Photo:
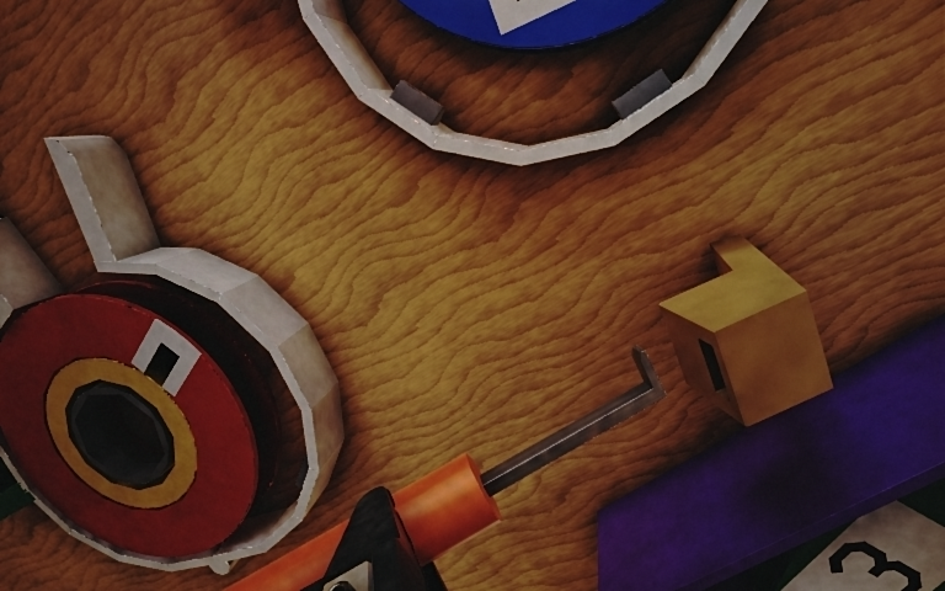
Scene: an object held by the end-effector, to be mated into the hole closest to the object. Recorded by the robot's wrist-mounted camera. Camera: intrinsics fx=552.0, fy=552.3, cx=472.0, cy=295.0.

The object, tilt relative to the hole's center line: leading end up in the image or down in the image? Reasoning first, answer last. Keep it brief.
Leading end at (652, 369)
50 mm back along its center line: (475, 470)
If it were straight, that would be at (466, 452)
The difference has a component of 19.6 px down in the image
At about 4.26 px/mm, that's 19.6 / 4.26 = 4.6 mm
Its back end leans asin(4.6 / 50) = 5° that way, so its leading end points up in the image
Answer: up
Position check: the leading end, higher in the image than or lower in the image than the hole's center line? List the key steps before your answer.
Leading end at (652, 369), hole at (714, 370)
Gap along the axis ≈ 12.6 mm
Pushed straight in, it lands at (698, 349)
Its miss has a component of 25.5 px up in the image
Scale that way ≈ 4.28 px/mm
Offset = 25.5 / 4.28 = 6.0 mm
Answer: higher
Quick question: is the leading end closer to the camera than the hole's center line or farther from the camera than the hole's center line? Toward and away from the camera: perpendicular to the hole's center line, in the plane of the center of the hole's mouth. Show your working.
Leading end at (652, 369), hole at (714, 370)
Gap along the axis ≈ 12.6 mm
Pushed straight in, it lands at (698, 349)
Its miss has a component of 3.3 px farther from the camera
Scale that way ≈ 1.43 px/mm
Offset = 3.3 / 1.43 = 2.3 mm
Answer: farther
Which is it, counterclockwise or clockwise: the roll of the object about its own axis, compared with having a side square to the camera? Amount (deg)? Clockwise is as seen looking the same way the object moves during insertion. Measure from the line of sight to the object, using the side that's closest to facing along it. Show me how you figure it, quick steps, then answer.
Across its leading end, its midline runs from (641, 346) to (662, 392)
Square to the camera, that would run from (636, 345) to (668, 395)
So it's rolled about 30° clockwise
Answer: 30° clockwise
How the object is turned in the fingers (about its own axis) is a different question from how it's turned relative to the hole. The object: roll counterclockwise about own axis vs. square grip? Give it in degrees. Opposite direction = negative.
7
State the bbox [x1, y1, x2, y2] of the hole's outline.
[697, 338, 730, 402]
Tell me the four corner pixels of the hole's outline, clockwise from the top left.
(697, 338), (712, 345), (730, 402), (716, 392)
